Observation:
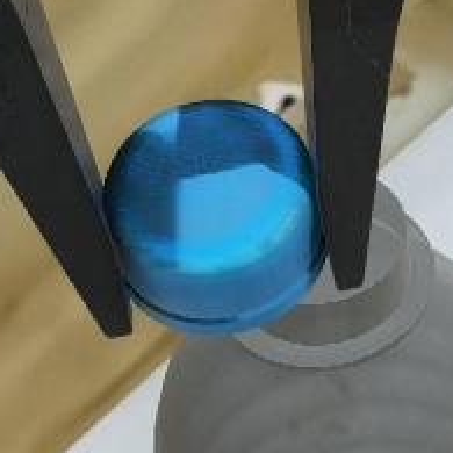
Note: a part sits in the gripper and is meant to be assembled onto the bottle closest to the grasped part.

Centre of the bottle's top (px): [319, 233]
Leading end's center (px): [222, 244]
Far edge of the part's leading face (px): [204, 159]
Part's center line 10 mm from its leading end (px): [211, 205]
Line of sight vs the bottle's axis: 39°
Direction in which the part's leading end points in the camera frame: [0.17, 0.64, 0.75]
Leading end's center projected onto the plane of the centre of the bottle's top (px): [226, 261]
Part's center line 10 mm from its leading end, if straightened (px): [211, 201]
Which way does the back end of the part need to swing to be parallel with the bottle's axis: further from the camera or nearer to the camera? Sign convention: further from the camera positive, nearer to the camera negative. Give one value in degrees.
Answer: 4
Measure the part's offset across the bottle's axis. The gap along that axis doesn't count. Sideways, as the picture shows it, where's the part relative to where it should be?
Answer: Too far left
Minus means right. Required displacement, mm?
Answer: -14.5 mm
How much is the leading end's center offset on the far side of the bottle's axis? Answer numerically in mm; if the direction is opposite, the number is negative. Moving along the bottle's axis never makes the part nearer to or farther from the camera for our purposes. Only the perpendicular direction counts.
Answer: -1.1
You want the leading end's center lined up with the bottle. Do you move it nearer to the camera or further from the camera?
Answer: Further
